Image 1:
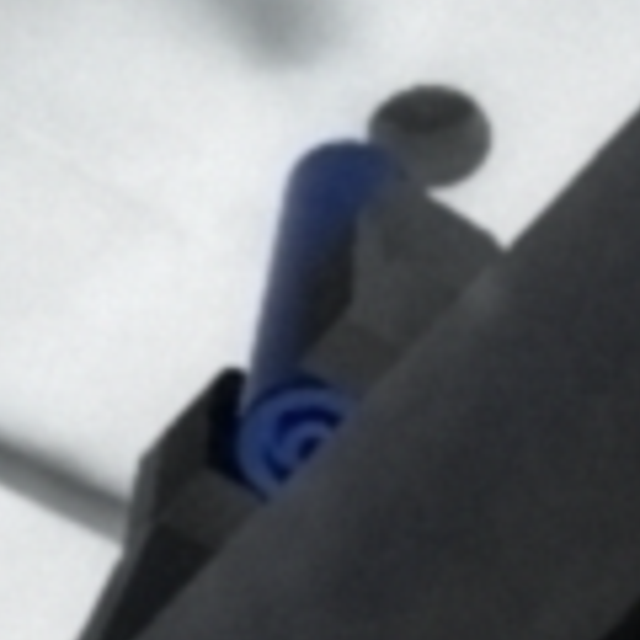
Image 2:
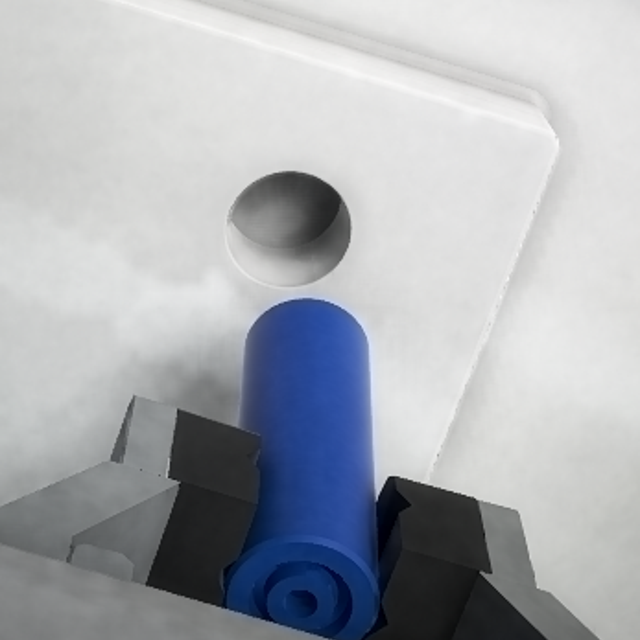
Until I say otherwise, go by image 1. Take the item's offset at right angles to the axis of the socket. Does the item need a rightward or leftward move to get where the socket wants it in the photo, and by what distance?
Rightward, 10 mm

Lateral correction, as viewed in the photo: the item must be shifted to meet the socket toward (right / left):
Right

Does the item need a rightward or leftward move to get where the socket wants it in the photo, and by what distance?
Rightward, 10 mm

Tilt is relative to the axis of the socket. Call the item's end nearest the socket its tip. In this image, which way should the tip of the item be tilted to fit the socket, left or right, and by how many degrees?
Left, 2.7 degrees

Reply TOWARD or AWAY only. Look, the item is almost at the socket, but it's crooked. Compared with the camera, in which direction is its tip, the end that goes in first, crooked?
AWAY

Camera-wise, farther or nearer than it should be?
Nearer

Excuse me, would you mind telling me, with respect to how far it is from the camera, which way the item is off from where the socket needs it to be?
Too near the camera

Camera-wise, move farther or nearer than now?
Farther
